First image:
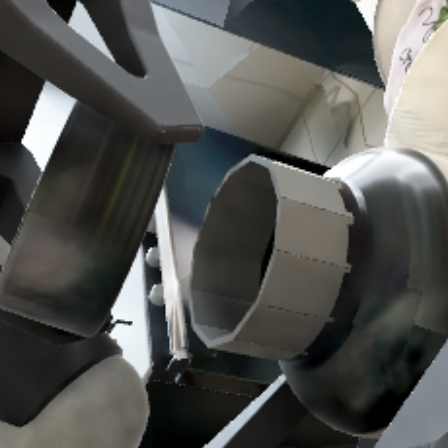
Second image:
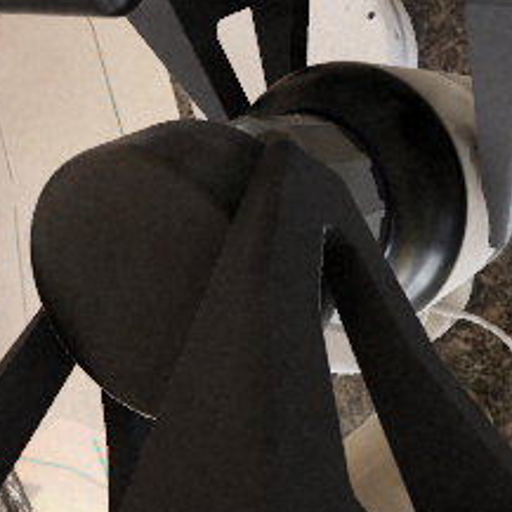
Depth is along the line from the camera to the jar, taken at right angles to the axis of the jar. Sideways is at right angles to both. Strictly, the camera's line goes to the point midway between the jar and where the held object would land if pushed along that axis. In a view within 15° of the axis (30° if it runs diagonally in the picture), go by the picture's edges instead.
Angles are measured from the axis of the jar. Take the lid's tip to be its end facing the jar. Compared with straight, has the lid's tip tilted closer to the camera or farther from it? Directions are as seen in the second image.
Farther from the camera.
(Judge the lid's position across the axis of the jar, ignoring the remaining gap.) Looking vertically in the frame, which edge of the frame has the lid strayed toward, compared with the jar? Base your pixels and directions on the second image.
The bottom edge
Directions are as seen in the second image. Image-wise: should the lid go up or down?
Up
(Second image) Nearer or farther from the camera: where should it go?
farther
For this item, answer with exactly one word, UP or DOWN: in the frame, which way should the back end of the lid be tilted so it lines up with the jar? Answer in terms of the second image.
UP
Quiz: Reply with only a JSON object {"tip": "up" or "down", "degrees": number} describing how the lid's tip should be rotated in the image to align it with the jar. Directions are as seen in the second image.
{"tip": "down", "degrees": 13}
